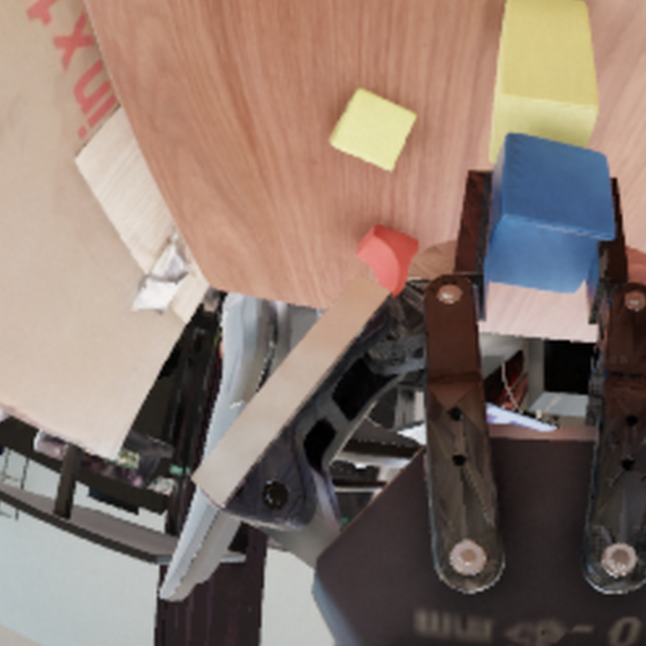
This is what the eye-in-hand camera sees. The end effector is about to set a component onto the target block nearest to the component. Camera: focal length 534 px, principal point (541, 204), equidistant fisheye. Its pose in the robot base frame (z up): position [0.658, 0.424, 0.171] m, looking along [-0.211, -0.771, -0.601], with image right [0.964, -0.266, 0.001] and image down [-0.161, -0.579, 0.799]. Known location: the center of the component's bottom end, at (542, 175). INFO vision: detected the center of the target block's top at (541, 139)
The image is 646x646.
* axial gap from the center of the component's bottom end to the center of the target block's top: 8 mm
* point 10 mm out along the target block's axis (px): (541, 164)
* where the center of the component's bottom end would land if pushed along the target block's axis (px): (542, 155)
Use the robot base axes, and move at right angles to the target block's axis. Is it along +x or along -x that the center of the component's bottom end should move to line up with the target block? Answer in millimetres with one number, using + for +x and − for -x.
2
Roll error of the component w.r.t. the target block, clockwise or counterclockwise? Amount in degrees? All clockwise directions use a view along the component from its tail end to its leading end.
8° clockwise
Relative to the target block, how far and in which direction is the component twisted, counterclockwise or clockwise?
It's twisted 8° clockwise.
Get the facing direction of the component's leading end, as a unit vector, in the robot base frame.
[-0.01, -0.06, -1.00]
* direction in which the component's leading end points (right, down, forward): [0.00, -0.76, 0.65]
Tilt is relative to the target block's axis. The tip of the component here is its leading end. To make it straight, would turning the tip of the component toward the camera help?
Yes
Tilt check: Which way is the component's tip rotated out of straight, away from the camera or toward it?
The tip is rotated 3° away from the camera.
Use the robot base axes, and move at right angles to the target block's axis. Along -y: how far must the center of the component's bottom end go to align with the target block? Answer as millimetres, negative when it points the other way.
-7
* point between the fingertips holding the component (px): (541, 195)
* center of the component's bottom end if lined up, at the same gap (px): (541, 158)
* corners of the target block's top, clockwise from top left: (498, 96), (601, 110), (578, 175), (487, 165)
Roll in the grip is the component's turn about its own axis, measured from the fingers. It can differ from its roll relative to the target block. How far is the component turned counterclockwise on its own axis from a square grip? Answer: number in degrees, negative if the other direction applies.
-14
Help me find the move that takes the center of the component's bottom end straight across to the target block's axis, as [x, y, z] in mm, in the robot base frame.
[1.7, 7.1, 0.0]
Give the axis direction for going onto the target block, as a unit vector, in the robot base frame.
[0.00, 0.00, -1.00]
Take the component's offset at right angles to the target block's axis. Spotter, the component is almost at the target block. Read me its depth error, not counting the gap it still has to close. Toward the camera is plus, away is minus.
-7 mm
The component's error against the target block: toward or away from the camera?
Away
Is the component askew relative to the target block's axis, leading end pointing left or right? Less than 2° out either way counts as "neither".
neither
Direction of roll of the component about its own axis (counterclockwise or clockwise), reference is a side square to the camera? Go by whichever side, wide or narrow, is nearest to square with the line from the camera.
clockwise
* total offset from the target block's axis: 7 mm
